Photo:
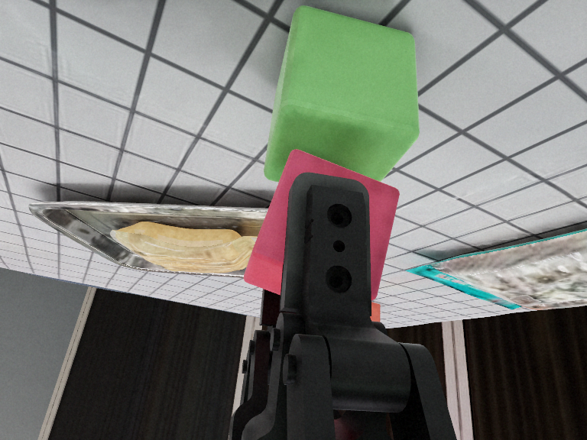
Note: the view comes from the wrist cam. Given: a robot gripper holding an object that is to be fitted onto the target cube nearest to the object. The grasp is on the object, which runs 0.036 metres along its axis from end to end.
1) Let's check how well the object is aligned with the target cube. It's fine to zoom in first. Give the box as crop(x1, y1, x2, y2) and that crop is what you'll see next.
crop(180, 40, 510, 370)
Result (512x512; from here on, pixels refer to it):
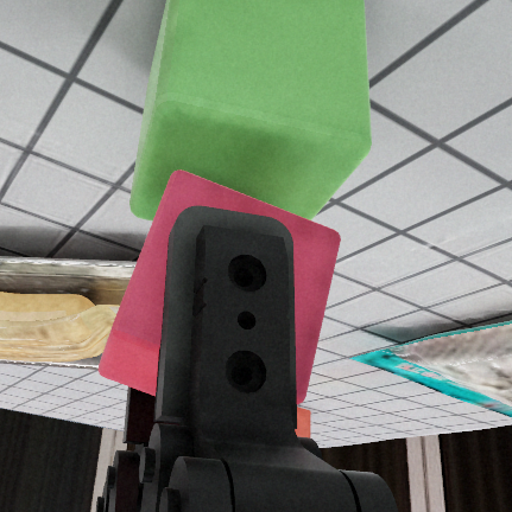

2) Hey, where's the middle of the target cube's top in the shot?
(235, 190)

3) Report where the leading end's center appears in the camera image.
(235, 236)

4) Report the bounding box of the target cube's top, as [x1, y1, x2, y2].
[130, 107, 372, 249]

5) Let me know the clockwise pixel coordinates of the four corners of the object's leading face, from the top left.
(175, 163), (345, 230), (280, 291), (147, 240)

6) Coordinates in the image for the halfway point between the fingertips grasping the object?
(201, 289)

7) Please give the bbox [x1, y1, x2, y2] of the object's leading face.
[147, 163, 345, 291]

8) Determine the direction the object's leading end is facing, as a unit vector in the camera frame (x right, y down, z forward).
[0.30, -0.86, 0.41]

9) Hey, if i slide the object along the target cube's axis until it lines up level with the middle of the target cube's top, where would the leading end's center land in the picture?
(239, 173)

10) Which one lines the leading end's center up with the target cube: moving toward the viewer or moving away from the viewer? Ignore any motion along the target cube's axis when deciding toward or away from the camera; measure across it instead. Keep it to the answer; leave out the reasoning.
away

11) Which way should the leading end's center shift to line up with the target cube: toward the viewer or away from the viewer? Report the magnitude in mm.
away, 7 mm

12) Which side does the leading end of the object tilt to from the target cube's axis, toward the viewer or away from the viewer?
away

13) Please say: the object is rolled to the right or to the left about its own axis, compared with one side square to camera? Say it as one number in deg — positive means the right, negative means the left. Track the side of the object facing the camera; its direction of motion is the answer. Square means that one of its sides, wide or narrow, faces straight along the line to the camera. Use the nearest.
8.6
